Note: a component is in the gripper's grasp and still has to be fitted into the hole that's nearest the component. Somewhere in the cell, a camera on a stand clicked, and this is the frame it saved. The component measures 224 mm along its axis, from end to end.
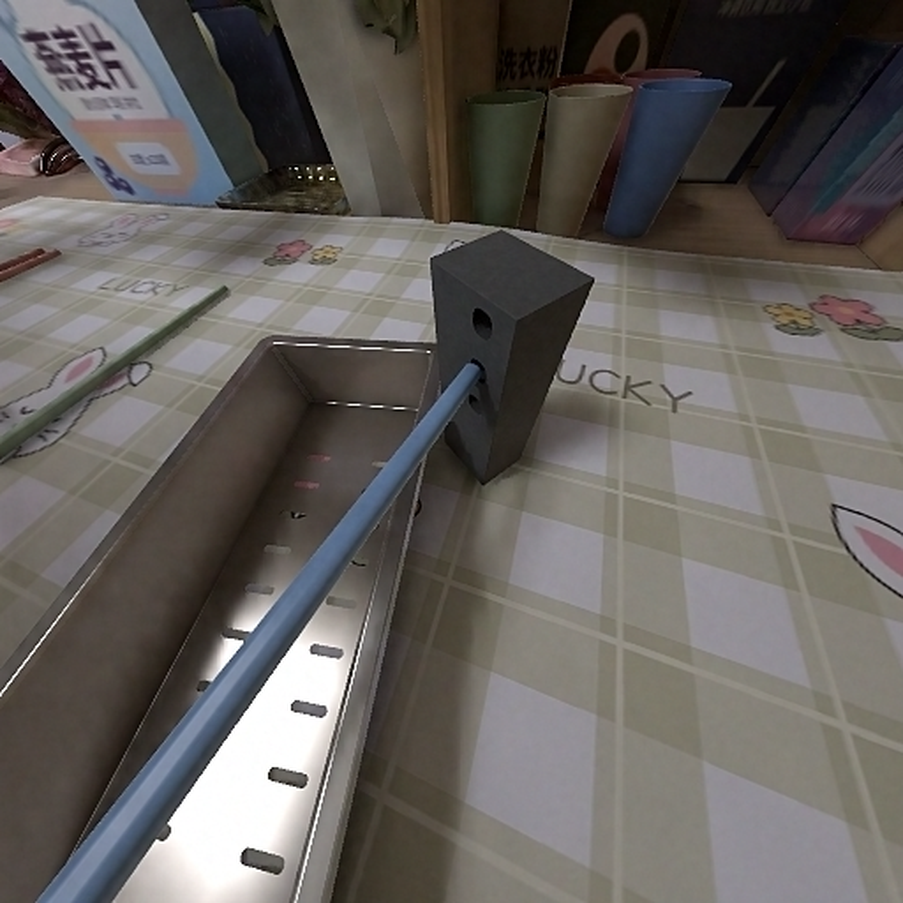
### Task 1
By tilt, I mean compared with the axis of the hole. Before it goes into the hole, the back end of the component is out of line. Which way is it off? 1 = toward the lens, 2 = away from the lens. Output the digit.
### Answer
1
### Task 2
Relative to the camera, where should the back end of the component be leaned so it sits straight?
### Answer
Away from the camera
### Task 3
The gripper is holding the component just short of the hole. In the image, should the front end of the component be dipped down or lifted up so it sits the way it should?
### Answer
down
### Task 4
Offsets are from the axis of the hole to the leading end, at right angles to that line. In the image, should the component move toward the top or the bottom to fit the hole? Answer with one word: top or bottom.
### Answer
bottom
